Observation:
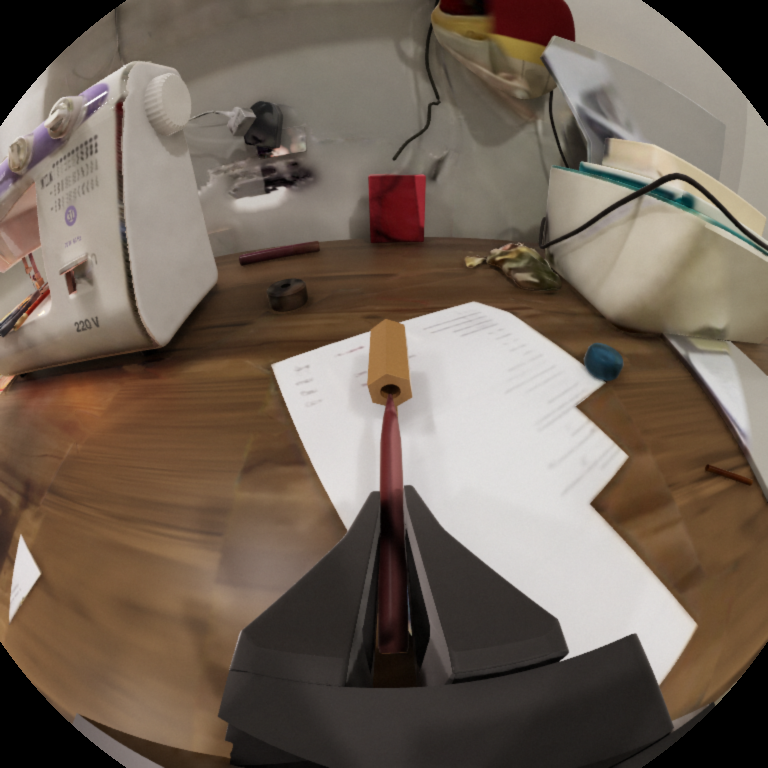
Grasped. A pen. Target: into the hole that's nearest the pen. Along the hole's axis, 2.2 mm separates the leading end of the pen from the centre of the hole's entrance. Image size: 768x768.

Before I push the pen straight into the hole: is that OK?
Yes. It's lined up and straight, so push it straight in.
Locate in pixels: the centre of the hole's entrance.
[390, 391]
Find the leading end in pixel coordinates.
[389, 394]
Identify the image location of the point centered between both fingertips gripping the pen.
[391, 501]
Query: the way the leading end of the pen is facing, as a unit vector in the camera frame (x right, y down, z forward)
[0.00, -0.67, 0.74]
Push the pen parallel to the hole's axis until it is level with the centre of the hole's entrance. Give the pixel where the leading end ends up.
[389, 391]
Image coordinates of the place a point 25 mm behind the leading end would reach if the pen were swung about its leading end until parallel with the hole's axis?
[390, 433]
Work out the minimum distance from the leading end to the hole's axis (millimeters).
0.4 mm
